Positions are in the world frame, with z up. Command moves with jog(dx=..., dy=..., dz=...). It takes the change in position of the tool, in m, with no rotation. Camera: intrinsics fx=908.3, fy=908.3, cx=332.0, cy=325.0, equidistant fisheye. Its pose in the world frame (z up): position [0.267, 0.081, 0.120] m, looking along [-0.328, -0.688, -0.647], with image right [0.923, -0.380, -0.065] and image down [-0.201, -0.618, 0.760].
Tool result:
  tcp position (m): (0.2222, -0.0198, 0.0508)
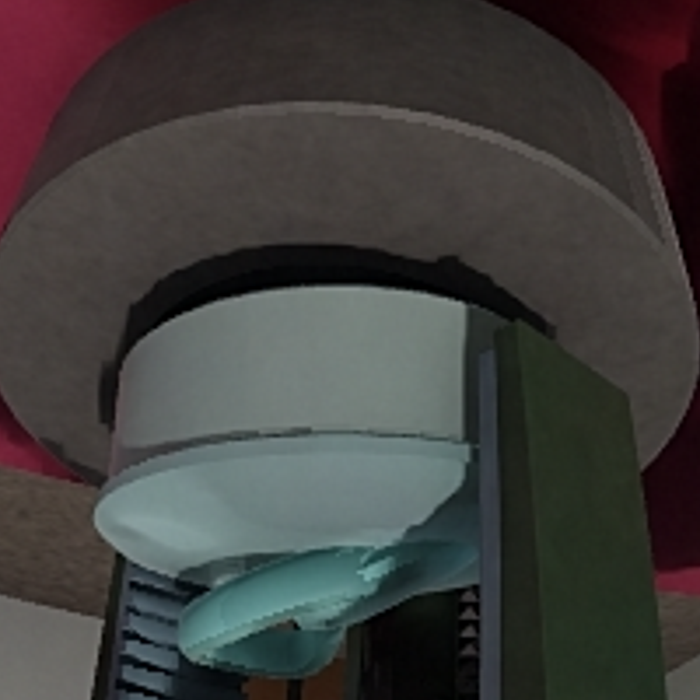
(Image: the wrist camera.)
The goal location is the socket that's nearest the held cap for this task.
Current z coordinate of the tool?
0.0508 m
